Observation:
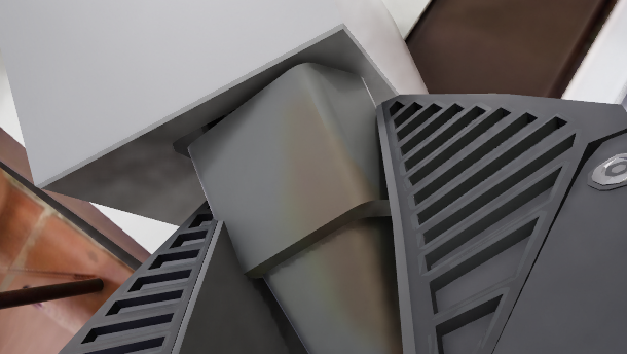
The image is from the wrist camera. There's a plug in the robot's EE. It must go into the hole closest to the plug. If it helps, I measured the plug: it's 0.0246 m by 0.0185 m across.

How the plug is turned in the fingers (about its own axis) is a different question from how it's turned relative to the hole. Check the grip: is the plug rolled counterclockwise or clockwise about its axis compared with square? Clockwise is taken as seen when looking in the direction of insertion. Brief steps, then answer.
Across its leading end, its midline runs from (220, 154) to (337, 69)
Square in the fingers, that would run from (208, 152) to (347, 74)
So it's rolled about 15° counterclockwise
=> Counterclockwise
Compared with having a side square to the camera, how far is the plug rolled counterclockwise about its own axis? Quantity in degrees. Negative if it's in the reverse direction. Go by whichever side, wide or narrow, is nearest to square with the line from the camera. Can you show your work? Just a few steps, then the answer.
Across its leading end, its midline runs from (220, 154) to (337, 69)
Square to the camera, that would run from (201, 146) to (350, 81)
So it's rolled about 30° counterclockwise
=> 30
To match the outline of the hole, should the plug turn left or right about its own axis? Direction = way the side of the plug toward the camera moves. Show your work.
Across its leading end, its midline runs from (220, 154) to (337, 69)
Matched to the hole, that would run from (208, 151) to (347, 74)
So it's rolled about 16° left
=> Right
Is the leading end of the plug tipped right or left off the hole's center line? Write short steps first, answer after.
Leading end at (276, 114)
30 mm back along its center line: (357, 298)
If it were straight, that would be at (347, 300)
The difference has a component of 10.7 px right
At about 7.23 px/mm, that's 10.7 / 7.23 = 1.5 mm
Its rear end leans asin(1.5 / 30) = 3° that way, so its leading end points left
=> Left
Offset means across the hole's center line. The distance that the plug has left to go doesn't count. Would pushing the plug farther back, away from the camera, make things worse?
No
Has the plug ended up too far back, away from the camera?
No
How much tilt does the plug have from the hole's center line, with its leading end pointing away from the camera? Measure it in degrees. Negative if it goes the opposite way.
-2
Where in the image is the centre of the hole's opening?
(267, 125)
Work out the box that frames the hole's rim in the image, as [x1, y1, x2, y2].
[163, 65, 360, 174]
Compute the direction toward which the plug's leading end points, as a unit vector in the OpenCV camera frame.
[-0.40, -0.87, 0.28]
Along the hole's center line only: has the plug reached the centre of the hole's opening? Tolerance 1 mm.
Yes
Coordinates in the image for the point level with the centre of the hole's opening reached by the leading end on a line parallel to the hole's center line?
(274, 109)
